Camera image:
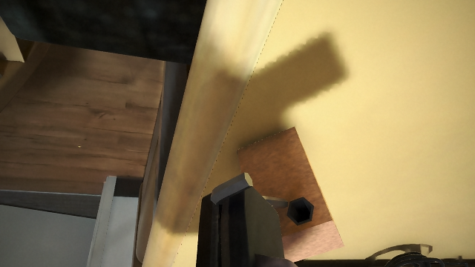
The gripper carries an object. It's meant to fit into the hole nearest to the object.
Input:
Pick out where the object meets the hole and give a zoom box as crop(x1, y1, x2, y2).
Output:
crop(230, 140, 330, 240)
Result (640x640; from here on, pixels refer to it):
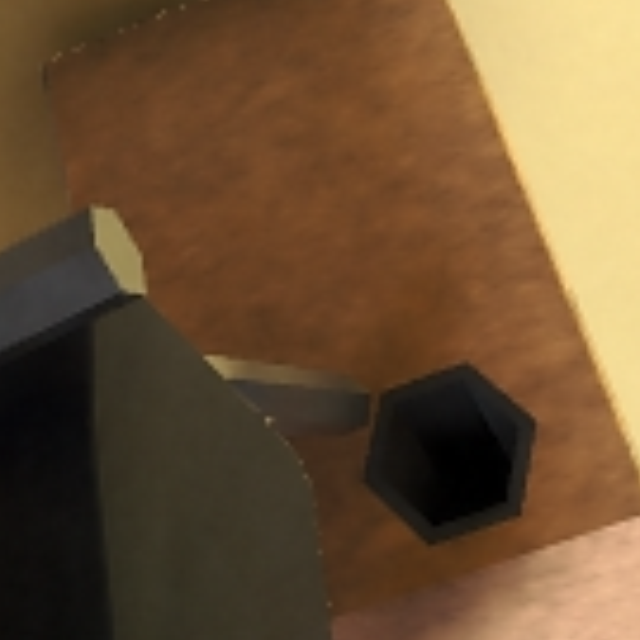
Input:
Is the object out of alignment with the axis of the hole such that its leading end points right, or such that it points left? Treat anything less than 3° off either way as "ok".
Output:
right
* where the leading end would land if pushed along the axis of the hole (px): (350, 415)
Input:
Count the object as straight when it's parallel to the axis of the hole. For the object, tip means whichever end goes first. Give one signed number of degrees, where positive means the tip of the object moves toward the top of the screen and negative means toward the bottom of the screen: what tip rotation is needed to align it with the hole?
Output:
-22
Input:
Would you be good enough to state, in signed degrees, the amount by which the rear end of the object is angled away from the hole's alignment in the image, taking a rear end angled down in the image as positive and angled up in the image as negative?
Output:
+22°
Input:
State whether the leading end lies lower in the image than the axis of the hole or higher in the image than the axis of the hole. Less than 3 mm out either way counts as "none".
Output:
higher
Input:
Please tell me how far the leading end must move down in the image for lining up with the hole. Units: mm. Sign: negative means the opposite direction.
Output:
4
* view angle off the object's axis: 19°
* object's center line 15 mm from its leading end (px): (266, 398)
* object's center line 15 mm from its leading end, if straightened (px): (276, 306)
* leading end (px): (343, 405)
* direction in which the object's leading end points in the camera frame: [0.46, 0.23, 0.86]
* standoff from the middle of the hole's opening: 2 mm
